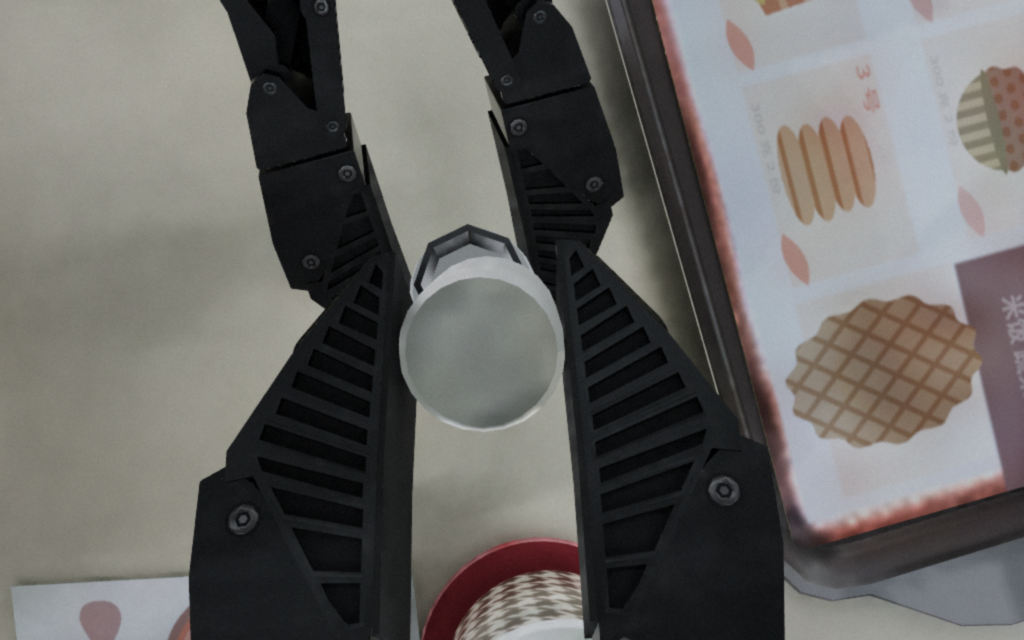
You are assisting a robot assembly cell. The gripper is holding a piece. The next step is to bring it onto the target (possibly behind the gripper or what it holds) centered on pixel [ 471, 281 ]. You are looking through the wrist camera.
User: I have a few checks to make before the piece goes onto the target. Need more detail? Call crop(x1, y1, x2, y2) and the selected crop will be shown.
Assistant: crop(270, 140, 640, 510)
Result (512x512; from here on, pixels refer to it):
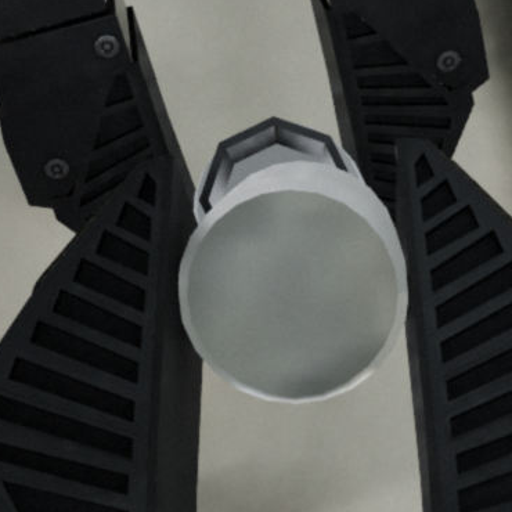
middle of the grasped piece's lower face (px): [302, 258]
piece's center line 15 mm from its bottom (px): [296, 278]
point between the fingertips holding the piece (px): [293, 202]
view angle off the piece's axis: 10.8°
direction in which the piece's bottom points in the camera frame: [0.02, -0.17, 0.99]
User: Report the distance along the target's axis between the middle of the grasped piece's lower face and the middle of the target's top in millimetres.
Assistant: Can't tell exactly from nearly end-on: roughly 2 to 19 mm. A side view would help.
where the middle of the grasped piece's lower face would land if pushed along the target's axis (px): [302, 259]
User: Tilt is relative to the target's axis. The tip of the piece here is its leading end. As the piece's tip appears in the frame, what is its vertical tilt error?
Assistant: Tip tilted up
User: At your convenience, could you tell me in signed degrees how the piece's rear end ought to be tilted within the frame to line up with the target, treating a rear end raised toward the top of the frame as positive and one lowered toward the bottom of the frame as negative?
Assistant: +10.9°
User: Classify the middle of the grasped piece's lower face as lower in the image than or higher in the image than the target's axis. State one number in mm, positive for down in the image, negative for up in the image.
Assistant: 10.1
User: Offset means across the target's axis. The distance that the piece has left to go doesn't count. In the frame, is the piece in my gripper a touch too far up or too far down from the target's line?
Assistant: down
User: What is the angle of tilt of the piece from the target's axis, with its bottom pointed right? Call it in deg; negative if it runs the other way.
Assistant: 3.4
